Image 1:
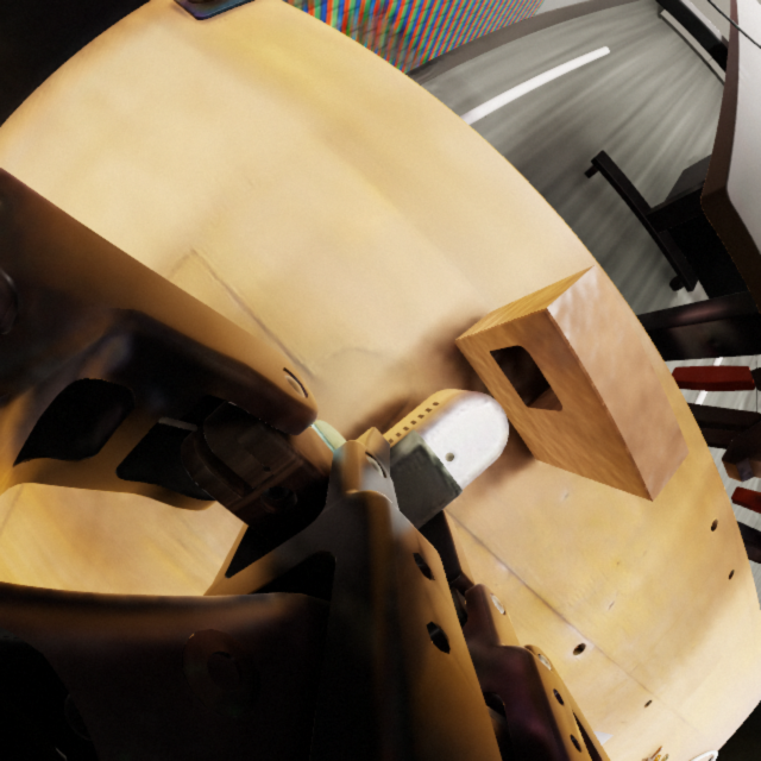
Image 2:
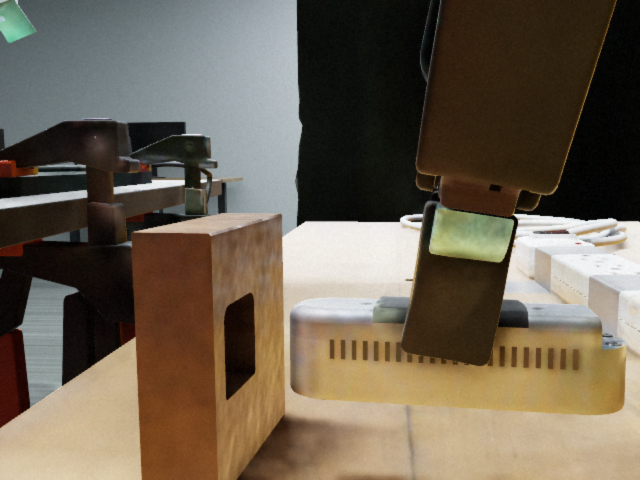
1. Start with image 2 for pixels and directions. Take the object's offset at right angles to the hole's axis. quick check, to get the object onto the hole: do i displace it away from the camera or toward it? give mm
away from the camera, 2.6 mm
